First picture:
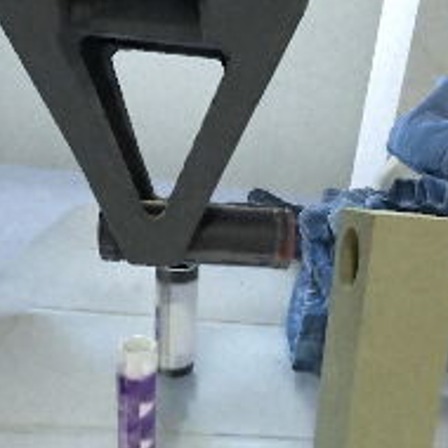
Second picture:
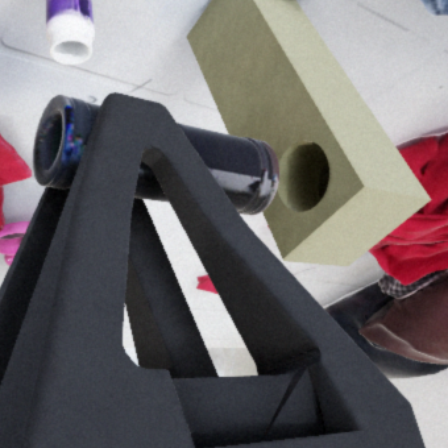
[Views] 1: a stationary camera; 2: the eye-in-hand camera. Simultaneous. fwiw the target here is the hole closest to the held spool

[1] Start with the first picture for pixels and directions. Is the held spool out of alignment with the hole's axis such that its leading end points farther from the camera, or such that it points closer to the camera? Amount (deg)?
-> farther, 1°
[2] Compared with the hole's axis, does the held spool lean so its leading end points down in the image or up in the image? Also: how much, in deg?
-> up, 1°
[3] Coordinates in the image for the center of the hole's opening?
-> x=348, y=258
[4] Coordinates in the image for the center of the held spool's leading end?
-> x=288, y=239
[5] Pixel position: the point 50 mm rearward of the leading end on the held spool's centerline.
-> x=128, y=230
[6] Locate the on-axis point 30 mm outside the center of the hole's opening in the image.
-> x=258, y=251
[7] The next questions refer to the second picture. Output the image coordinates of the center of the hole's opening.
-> x=301, y=175
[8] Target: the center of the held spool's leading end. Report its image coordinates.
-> x=254, y=177
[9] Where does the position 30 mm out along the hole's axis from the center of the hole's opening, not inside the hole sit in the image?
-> x=219, y=159
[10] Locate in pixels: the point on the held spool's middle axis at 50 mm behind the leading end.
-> x=79, y=145
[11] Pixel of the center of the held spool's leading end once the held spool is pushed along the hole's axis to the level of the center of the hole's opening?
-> x=308, y=187
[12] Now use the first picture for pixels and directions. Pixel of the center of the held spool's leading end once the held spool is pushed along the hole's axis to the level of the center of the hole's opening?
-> x=349, y=244
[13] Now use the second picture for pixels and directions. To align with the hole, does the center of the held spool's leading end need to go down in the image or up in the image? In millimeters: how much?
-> up, 3 mm
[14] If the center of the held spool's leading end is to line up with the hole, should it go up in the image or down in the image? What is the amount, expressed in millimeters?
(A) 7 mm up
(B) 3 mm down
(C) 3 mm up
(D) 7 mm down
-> C
